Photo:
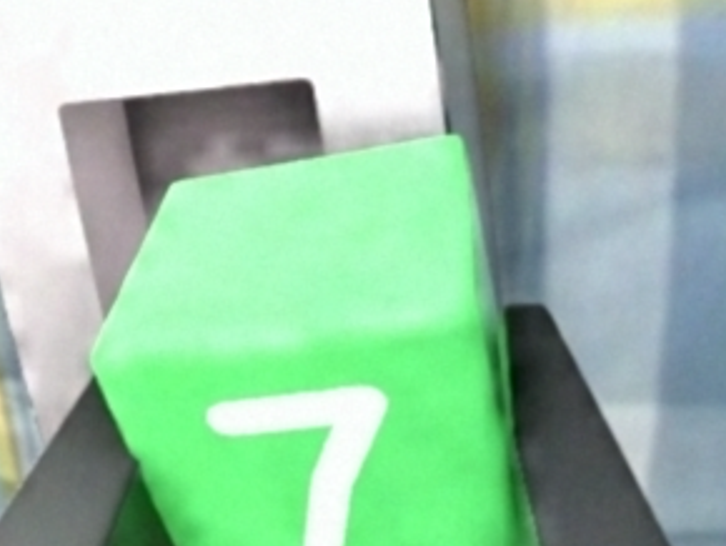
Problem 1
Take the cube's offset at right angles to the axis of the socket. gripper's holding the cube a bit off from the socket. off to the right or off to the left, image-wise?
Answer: to the right
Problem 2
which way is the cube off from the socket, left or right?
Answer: right
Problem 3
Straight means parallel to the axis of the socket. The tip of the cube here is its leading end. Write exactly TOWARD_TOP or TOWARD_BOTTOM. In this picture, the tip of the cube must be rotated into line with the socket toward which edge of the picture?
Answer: TOWARD_BOTTOM
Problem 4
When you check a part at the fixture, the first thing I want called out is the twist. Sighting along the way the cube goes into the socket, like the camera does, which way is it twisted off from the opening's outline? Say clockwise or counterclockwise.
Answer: counterclockwise
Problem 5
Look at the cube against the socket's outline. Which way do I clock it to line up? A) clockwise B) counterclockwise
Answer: A
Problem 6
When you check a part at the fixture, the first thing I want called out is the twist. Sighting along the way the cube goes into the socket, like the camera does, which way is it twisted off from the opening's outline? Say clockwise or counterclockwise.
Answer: counterclockwise
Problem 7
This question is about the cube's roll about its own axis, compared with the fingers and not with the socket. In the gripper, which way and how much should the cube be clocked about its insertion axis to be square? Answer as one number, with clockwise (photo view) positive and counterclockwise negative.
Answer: 11°
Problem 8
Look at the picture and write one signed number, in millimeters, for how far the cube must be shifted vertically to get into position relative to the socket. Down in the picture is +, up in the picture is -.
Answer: -2 mm
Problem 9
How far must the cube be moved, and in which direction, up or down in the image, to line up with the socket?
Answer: 2 mm up
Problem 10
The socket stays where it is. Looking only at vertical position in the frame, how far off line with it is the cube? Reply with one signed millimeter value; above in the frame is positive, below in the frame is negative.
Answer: -2 mm
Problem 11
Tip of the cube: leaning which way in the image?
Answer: Left
